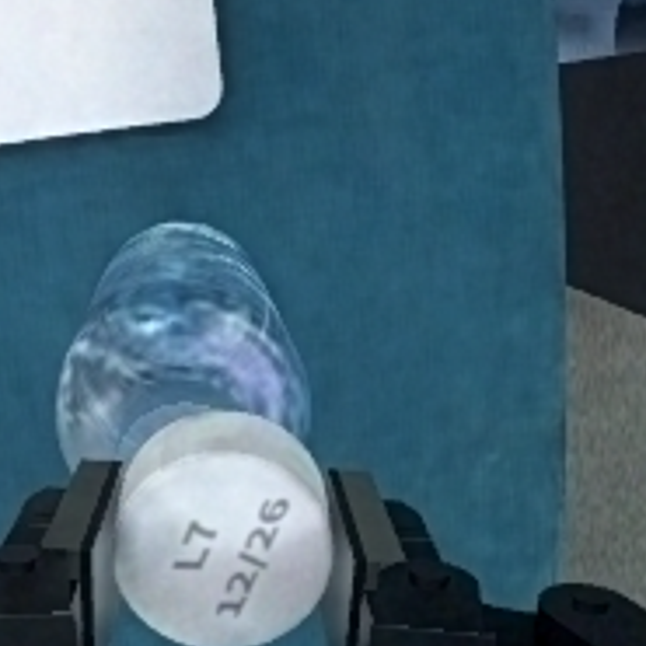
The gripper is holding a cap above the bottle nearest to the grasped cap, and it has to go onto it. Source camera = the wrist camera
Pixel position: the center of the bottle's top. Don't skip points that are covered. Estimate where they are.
[184, 470]
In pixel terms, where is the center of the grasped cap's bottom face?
[223, 507]
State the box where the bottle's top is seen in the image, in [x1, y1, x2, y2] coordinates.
[116, 404, 252, 533]
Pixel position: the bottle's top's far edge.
[191, 534]
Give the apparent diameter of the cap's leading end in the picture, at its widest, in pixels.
205
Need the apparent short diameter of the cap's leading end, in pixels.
187
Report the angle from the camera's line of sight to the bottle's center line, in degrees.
19
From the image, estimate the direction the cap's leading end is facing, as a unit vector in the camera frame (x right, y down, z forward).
[-0.03, -0.31, 0.95]
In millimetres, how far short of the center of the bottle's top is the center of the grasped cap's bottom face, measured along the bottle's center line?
31.4 mm
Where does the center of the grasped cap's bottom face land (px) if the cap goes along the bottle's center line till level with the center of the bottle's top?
[214, 446]
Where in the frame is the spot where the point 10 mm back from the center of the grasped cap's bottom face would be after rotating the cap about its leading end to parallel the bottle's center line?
[227, 532]
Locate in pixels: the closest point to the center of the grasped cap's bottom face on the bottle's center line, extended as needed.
[188, 535]
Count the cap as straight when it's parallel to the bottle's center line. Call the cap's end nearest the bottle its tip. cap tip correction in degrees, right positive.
-3
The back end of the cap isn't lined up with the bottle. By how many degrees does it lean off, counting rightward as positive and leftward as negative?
-3°
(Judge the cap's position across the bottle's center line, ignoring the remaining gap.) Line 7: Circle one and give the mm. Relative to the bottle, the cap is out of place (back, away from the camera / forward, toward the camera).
Forward, toward the camera, 4.1 mm
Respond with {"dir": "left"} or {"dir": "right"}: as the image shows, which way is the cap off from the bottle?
{"dir": "right"}
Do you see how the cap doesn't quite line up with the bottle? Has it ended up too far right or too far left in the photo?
It's ended up too far right.
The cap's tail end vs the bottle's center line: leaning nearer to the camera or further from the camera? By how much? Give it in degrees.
2° further
